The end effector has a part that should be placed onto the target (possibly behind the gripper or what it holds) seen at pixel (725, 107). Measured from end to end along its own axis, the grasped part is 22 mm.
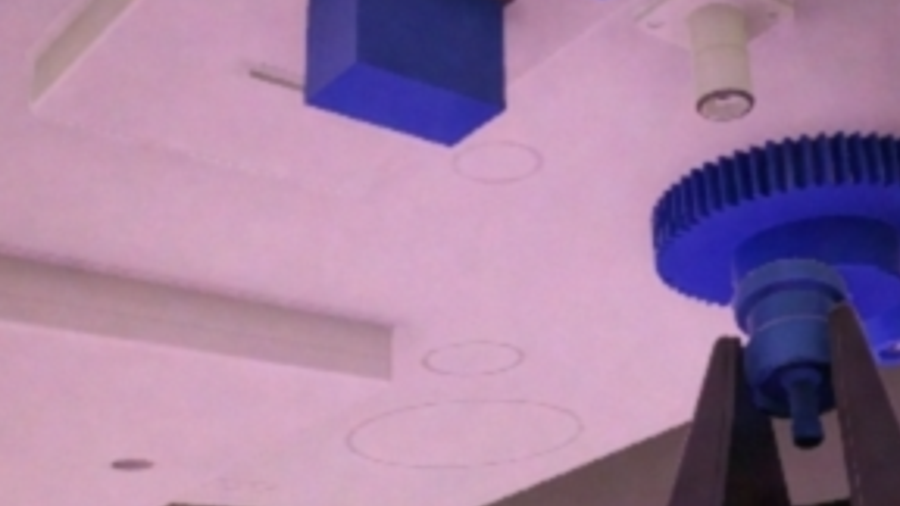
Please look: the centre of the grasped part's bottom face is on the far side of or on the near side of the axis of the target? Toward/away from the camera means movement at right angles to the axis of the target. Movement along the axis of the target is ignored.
Near side
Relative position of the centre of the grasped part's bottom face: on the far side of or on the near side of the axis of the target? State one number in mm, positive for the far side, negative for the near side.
-5.3
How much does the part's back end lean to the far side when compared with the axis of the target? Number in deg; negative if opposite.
-16
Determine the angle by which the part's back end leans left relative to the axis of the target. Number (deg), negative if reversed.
0
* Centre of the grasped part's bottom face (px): [789, 292]
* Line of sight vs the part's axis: 53°
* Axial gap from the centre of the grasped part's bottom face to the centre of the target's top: 31.2 mm
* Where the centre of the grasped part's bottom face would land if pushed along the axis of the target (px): [761, 84]
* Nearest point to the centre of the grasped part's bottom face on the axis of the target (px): [749, 311]
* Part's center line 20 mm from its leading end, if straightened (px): [809, 443]
